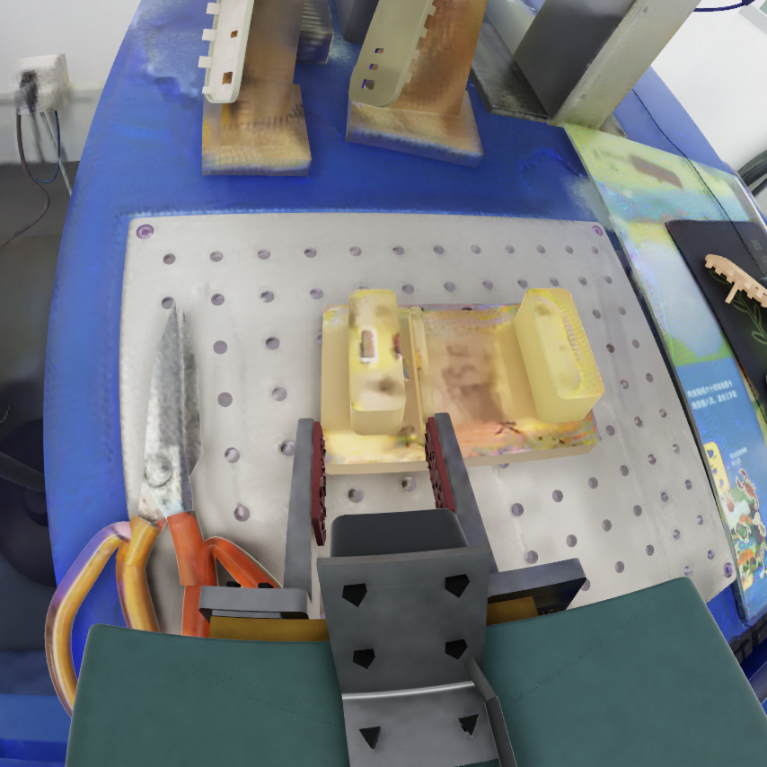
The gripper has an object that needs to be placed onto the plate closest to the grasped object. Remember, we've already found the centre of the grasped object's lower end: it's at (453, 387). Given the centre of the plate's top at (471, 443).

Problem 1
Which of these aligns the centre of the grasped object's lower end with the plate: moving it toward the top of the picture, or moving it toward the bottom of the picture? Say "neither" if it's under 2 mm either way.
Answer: Down
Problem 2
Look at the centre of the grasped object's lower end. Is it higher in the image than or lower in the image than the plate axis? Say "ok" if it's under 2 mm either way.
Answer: Higher
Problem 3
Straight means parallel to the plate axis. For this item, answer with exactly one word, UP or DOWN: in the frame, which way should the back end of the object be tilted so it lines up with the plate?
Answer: DOWN
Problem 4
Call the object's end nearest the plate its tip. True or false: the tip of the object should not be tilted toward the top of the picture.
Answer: False
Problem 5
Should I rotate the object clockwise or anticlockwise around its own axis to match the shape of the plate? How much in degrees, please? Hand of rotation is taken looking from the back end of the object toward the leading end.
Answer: 11° anticlockwise
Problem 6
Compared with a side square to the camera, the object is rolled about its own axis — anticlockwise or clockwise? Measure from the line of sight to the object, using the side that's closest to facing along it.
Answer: Anticlockwise
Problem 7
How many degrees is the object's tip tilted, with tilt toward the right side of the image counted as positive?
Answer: 13°
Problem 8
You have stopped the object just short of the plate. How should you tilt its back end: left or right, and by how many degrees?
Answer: Right, 13°
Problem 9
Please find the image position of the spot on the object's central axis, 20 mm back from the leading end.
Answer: (461, 362)
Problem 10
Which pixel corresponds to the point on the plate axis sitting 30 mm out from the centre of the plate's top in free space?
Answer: (501, 426)
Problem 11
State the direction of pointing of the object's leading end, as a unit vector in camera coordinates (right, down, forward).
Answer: [-0.16, 0.64, 0.75]
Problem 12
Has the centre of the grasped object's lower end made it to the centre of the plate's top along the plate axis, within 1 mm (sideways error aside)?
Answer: No
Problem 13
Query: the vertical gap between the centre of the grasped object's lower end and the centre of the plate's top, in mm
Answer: 21
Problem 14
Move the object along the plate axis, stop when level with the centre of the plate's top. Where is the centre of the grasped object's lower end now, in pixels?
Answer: (436, 402)
